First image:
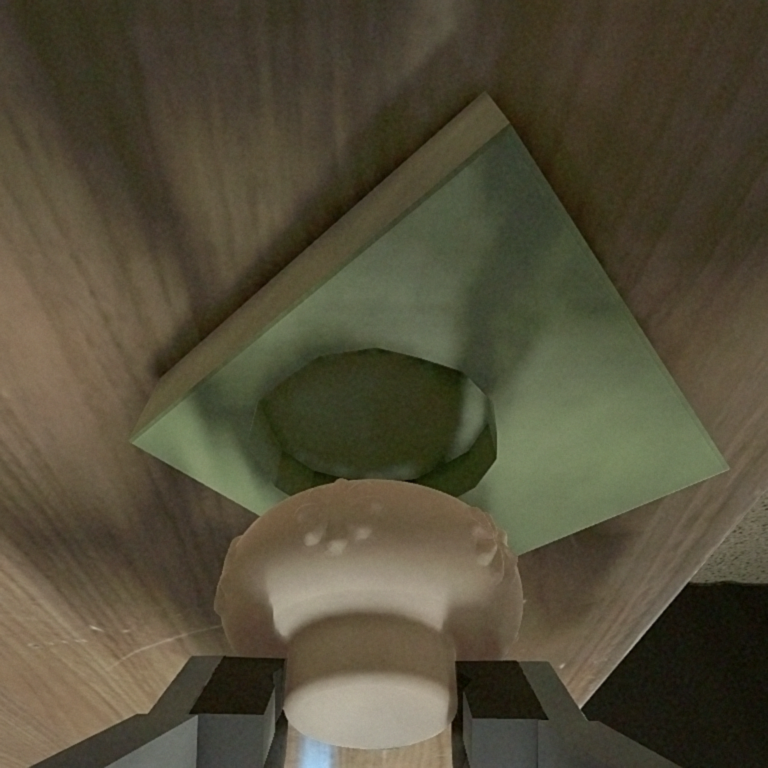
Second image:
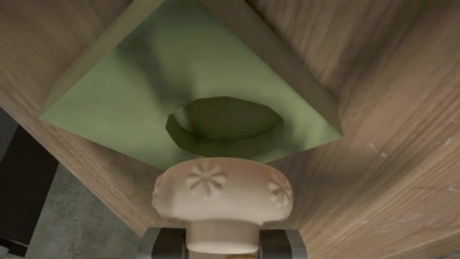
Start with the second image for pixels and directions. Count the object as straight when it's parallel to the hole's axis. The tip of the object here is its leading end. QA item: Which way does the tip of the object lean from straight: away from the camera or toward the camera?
The tip leans 4.4° toward the camera.
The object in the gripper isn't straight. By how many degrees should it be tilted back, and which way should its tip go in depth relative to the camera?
4.4°, tip away from the camera
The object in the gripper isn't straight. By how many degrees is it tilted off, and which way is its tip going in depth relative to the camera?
4.4°, tip toward the camera
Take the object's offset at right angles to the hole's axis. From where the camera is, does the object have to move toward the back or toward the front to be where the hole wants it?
back
